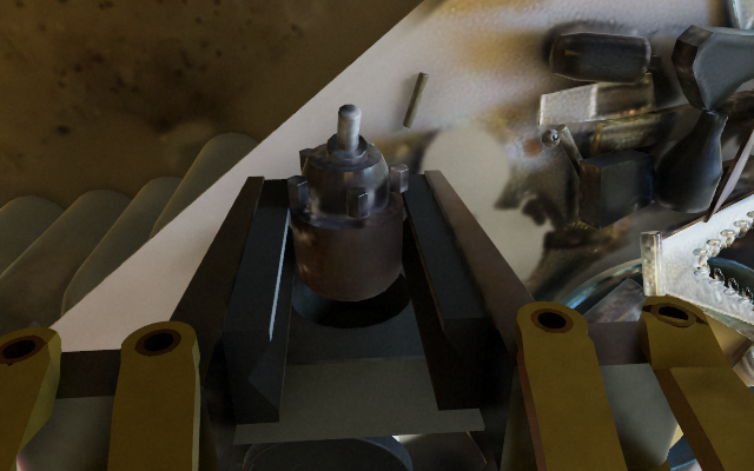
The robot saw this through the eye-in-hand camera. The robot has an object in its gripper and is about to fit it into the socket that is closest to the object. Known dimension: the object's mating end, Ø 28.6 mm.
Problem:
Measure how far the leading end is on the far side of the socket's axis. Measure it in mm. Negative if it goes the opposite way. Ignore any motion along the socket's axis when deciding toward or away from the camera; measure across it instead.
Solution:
0
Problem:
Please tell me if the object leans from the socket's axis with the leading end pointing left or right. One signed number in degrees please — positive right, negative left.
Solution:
-0.3
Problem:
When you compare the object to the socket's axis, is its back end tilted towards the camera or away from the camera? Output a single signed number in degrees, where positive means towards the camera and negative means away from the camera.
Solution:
6.3
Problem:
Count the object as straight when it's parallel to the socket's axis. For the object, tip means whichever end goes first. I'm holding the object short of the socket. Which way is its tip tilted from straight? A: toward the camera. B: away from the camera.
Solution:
B
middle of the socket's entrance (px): [351, 291]
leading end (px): [349, 271]
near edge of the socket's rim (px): [353, 328]
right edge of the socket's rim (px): [411, 288]
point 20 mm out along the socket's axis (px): [348, 228]
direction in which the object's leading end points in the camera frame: [0.01, 0.83, 0.55]
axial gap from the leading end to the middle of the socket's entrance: 7 mm
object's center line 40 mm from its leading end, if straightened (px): [342, 130]
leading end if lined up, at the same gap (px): [350, 271]
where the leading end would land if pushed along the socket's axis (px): [350, 291]
